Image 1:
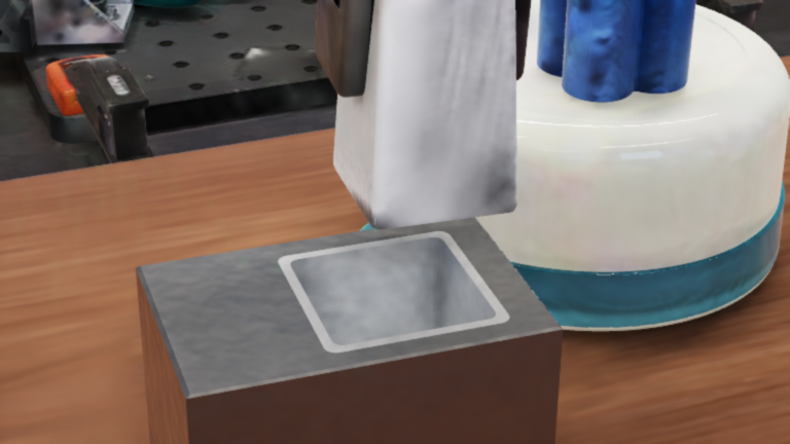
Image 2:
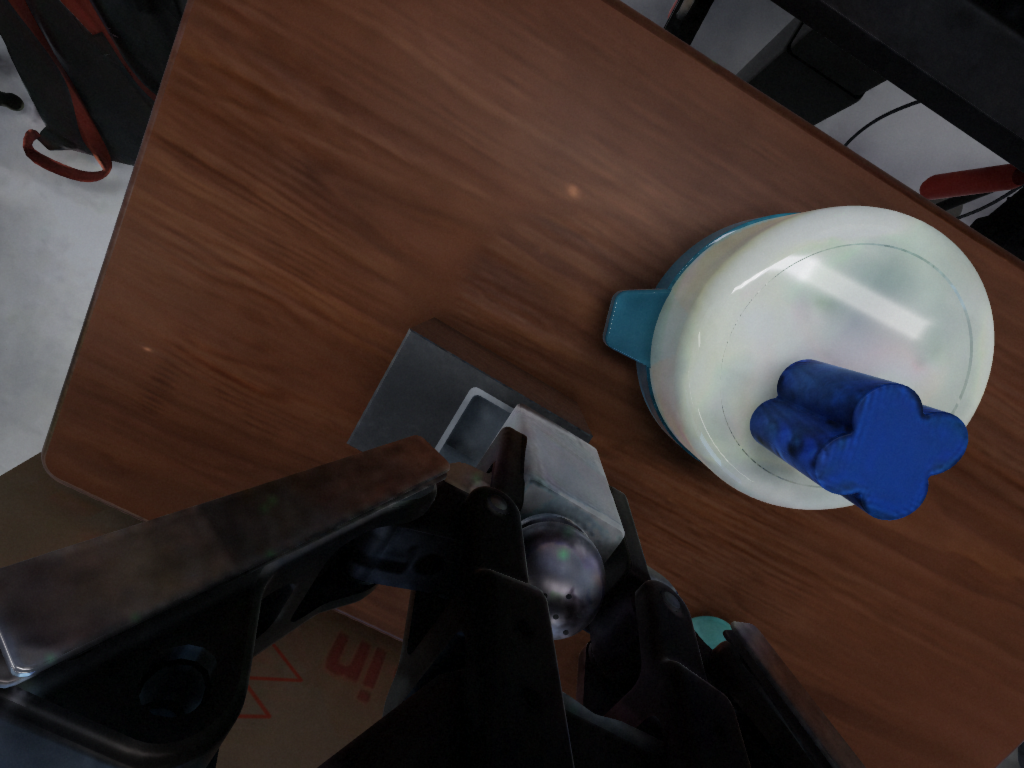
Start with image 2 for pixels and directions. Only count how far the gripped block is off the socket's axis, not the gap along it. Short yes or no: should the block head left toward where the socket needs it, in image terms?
Yes

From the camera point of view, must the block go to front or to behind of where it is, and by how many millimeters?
To behind, 5 mm
